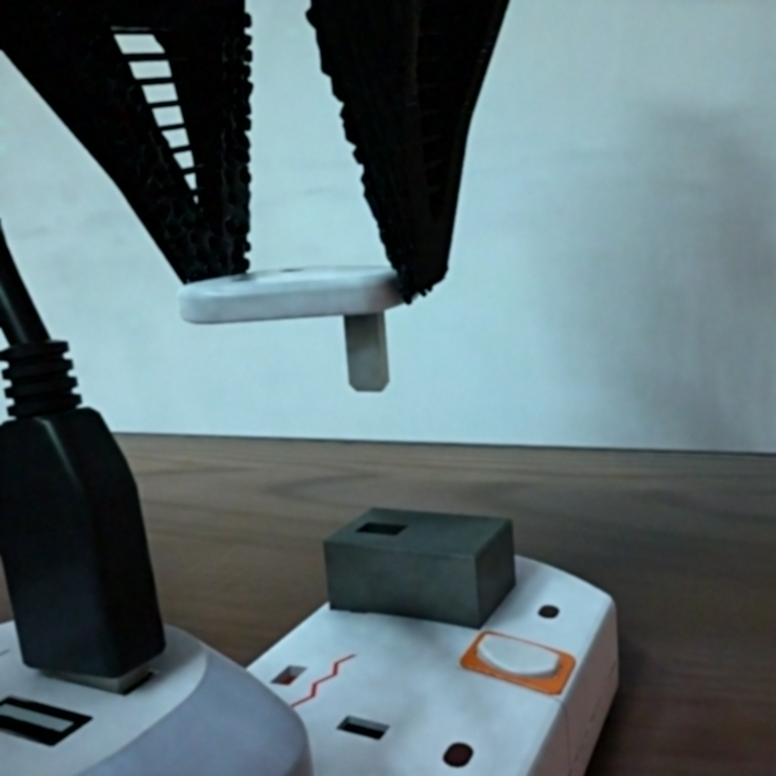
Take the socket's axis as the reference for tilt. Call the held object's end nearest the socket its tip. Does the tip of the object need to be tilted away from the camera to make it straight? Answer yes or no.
no
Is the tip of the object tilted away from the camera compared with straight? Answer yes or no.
yes
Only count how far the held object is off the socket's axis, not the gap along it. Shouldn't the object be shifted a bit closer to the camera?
No
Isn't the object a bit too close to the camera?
Yes
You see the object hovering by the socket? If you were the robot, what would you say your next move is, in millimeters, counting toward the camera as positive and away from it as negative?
-9.1 mm
